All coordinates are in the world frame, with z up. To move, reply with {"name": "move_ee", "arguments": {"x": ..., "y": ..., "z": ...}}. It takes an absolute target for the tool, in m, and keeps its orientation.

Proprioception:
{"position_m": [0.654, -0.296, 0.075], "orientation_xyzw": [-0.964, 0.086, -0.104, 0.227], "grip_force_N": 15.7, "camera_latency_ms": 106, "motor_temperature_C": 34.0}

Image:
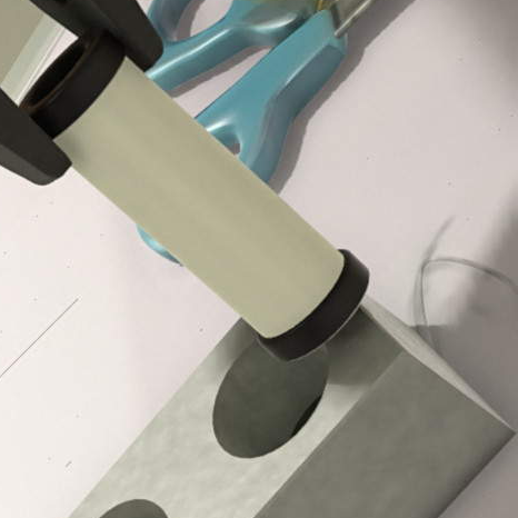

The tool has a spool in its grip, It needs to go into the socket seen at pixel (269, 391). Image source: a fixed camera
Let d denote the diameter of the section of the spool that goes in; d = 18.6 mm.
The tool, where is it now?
[0.654, -0.296, 0.075]

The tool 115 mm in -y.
{"name": "move_ee", "arguments": {"x": 0.654, "y": -0.411, "z": 0.075}}

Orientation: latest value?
[-0.964, 0.086, -0.104, 0.227]

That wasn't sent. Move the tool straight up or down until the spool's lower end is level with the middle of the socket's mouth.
{"name": "move_ee", "arguments": {"x": 0.654, "y": -0.296, "z": 0.070}}
